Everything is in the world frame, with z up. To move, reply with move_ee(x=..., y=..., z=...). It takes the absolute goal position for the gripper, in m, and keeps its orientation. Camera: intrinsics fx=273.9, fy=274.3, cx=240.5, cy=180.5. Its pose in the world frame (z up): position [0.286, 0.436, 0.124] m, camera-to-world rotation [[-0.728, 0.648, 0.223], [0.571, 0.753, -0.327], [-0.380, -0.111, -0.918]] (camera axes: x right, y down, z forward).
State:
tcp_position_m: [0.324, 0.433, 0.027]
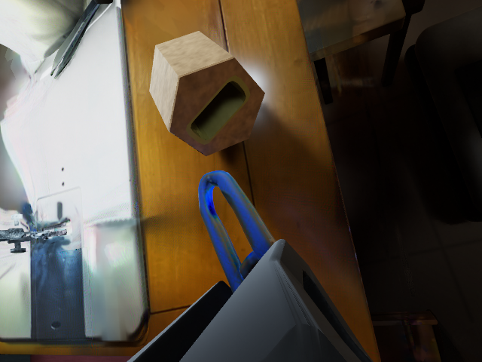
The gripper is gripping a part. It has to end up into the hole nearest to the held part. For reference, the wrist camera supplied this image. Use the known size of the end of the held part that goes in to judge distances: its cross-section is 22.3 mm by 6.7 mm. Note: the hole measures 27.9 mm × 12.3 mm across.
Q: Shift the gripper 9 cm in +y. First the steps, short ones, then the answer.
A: Now at [0.324, 0.433, 0.027]
Move by [0.000, 0.090, 0.000]
x: 0.324 + 0.000 = 0.324
y: 0.433 + 0.090 = 0.523
z: 0.027 + 0.000 = 0.027
Answer: move_ee(x=0.324, y=0.523, z=0.027)
